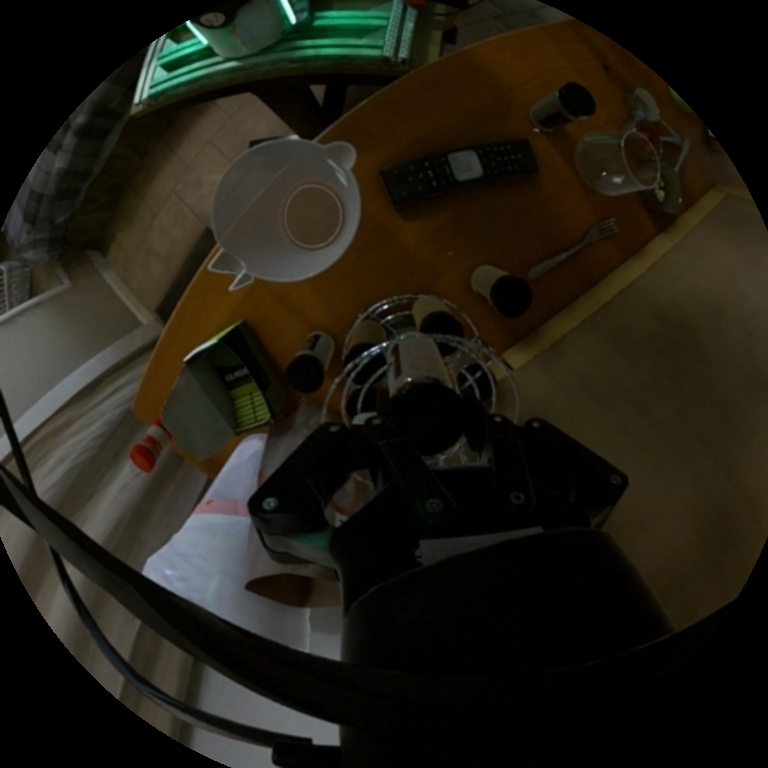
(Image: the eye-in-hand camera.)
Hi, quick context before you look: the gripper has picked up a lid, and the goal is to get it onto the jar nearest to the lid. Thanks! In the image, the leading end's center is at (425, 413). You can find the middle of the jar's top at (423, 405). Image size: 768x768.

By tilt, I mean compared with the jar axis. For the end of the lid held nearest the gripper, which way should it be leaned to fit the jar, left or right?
left

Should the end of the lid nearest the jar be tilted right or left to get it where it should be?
right

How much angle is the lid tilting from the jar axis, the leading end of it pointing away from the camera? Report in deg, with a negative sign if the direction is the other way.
14

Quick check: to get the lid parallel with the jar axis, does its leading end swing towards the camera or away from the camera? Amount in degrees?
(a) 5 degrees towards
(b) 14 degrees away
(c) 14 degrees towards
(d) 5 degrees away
c

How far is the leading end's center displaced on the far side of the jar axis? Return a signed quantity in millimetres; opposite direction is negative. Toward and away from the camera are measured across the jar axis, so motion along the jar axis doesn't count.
0.5

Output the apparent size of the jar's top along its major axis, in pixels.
68 px

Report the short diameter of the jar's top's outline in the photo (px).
55 px

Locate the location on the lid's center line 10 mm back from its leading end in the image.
(427, 420)

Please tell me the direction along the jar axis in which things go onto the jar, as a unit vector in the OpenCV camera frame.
[0.00, -0.52, 0.86]

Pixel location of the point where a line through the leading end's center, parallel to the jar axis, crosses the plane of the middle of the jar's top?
(423, 405)
